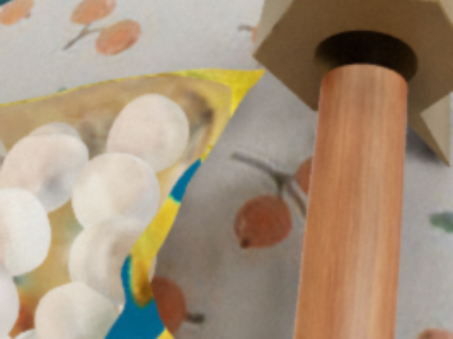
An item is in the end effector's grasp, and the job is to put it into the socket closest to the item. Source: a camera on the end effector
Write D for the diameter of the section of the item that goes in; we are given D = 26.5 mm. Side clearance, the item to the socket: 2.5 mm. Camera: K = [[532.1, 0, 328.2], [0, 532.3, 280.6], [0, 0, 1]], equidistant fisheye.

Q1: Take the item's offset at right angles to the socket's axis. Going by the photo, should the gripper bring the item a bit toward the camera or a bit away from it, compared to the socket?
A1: A bit toward the camera, 5 mm.

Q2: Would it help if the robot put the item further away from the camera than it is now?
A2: No

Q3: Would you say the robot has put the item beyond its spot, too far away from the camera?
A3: Yes

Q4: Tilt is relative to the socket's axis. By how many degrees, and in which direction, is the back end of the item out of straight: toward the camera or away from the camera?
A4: 6°, away from the camera
